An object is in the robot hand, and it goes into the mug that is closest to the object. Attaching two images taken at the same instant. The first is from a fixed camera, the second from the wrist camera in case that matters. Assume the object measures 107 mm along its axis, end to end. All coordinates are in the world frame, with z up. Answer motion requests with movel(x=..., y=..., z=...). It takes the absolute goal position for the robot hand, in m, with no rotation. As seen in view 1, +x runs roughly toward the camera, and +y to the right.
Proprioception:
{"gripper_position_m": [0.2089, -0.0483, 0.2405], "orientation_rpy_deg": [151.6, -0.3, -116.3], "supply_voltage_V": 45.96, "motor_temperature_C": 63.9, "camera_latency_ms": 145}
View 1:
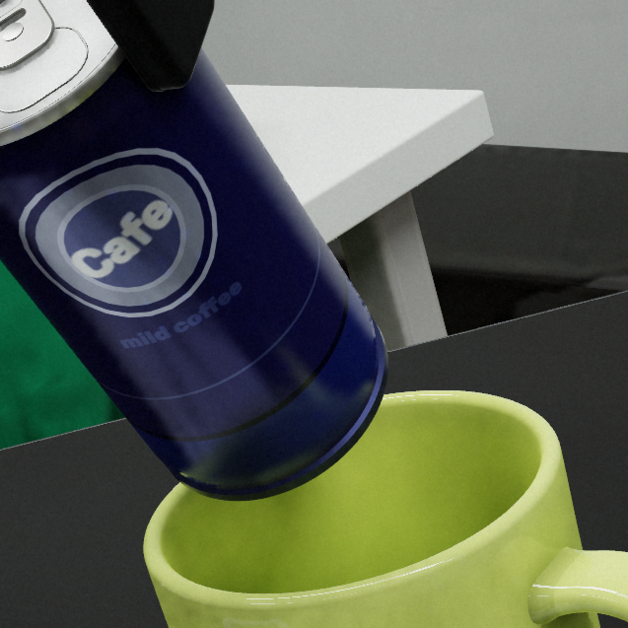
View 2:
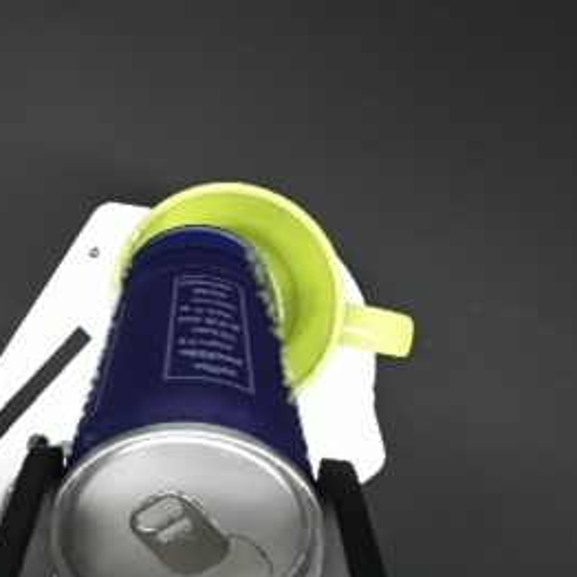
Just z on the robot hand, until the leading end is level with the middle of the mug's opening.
movel(x=0.2089, y=-0.0483, z=0.2195)
